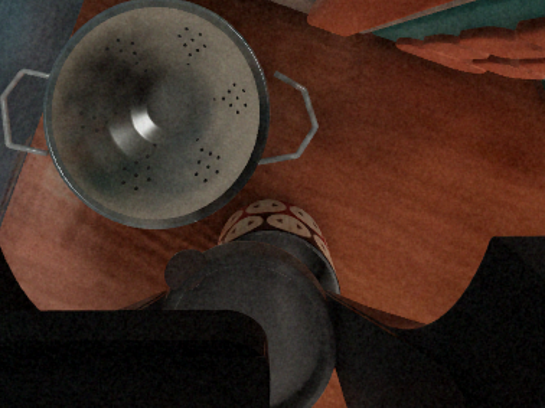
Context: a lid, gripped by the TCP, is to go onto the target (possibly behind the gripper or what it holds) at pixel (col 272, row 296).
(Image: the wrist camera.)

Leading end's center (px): (245, 323)
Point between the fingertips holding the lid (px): (243, 299)
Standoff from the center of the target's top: 22 mm
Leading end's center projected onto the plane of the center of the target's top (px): (249, 281)
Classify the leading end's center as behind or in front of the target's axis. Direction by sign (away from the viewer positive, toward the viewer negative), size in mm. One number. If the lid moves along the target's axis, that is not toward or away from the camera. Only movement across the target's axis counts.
-6
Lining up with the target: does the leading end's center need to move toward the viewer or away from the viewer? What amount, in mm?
6 mm away
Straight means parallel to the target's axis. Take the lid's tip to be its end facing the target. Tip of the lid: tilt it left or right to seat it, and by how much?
Right by 4°
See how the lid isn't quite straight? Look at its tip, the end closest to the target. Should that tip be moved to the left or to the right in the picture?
Right
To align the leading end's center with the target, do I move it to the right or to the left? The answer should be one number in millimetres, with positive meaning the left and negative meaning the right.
-11
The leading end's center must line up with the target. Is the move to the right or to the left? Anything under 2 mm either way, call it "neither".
Right
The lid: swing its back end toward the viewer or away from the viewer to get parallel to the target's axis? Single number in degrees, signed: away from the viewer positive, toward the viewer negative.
-1
